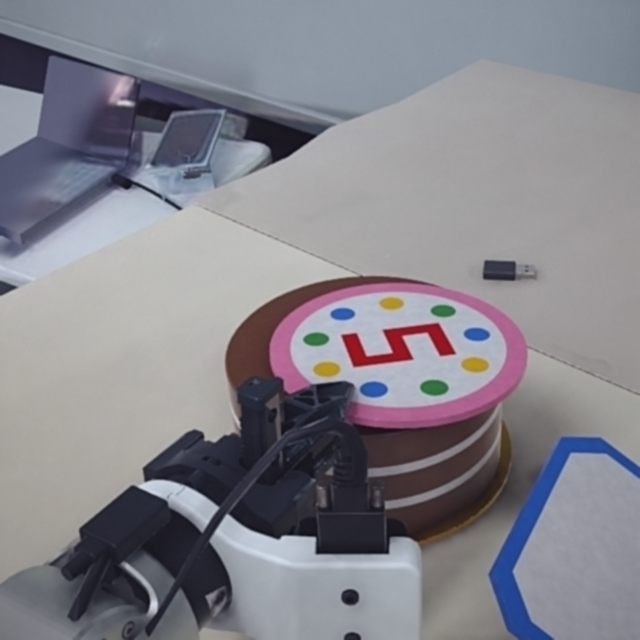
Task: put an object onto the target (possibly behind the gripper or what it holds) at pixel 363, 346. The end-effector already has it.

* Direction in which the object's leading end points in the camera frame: [0.03, 0.86, 0.51]
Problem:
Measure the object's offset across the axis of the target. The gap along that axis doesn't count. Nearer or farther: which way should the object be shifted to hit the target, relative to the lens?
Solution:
Farther
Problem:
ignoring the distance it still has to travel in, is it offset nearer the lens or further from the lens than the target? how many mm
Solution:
nearer the lens, 14.3 mm
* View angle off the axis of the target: 55.1°
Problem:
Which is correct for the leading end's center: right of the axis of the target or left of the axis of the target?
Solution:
Right
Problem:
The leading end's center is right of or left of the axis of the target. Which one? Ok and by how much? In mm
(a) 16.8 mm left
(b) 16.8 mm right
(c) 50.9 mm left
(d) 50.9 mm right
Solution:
b
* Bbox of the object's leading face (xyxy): [270, 289, 526, 428]
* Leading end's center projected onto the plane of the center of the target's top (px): (397, 361)
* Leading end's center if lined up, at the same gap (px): (362, 336)
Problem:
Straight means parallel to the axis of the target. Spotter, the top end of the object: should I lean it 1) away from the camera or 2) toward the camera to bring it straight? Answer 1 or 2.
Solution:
2
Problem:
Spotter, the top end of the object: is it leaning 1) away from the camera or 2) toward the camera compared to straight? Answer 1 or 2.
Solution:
1
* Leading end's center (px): (397, 351)
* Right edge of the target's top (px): (504, 341)
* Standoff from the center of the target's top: 6.4 mm
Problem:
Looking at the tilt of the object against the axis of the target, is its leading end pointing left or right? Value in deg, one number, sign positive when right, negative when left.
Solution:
-2.0
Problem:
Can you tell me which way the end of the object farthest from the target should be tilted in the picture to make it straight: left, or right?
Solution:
Left
